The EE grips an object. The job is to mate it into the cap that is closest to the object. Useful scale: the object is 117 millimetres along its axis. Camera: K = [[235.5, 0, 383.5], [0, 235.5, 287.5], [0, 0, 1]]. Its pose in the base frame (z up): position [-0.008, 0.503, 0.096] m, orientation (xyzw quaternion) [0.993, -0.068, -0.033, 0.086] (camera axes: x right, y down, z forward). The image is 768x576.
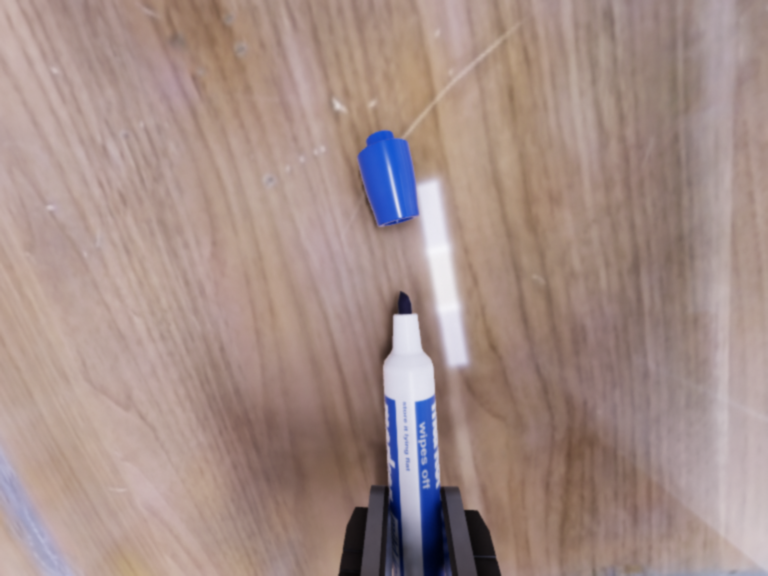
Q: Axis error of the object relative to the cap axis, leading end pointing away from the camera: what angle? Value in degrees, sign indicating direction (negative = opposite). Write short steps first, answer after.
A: Leading end at (402, 290)
50 mm back along its center line: (409, 428)
If it were straight, that would be at (430, 408)
The difference has a component of 21.2 px closer to the camera
At about 1.89 px/mm, that's 21.2 / 1.89 = 11.2 mm
Its tail end leans asin(11.2 / 50) = 13° that way, so its leading end points farther from the camera
So: 13

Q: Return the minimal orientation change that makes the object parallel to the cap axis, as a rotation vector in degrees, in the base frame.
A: [13, 1, 10]

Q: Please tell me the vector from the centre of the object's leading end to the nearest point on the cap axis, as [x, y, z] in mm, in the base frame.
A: [4.3, 0.4, -0.8]

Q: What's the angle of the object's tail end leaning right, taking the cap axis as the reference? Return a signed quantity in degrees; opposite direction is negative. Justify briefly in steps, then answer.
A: Leading end at (402, 290)
50 mm back along its center line: (409, 428)
If it were straight, that would be at (430, 408)
The difference has a component of 22.8 px left
At about 2.61 px/mm, that's 22.8 / 2.61 = 8.7 mm
Its tail end leans asin(8.7 / 50) = 10° that way, so its leading end points right
So: -10

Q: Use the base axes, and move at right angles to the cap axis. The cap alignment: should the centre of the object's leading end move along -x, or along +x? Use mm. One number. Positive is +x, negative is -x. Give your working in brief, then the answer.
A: Move right ≈ 4.3 mm, along [0.99, 0.10, 0.00]
Move farther from the camera ≈ 0.8 mm, along [0.00, 0.00, -1.00]
x: 4.3 × 0.99 + 0.8 × 0.0 = 4.3 mm
So: 4.3

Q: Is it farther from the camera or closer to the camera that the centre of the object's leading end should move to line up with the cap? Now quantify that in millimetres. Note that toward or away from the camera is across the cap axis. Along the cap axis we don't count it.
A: Unclear from this view: probably between 3.0 mm closer and 13.0 mm farther. I'd look again from closer, or from another side.

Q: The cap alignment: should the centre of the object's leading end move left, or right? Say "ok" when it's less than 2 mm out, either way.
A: Right

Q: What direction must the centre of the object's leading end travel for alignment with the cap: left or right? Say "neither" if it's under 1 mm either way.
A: Right
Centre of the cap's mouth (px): (398, 221)
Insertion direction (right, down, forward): [-0.24, -0.96, -0.16]
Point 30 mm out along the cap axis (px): (416, 301)
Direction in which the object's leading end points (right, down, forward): [-0.05, -1.00, 0.05]

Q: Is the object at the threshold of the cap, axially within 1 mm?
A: No
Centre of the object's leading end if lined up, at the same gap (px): (413, 287)
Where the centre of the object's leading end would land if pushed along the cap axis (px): (386, 224)
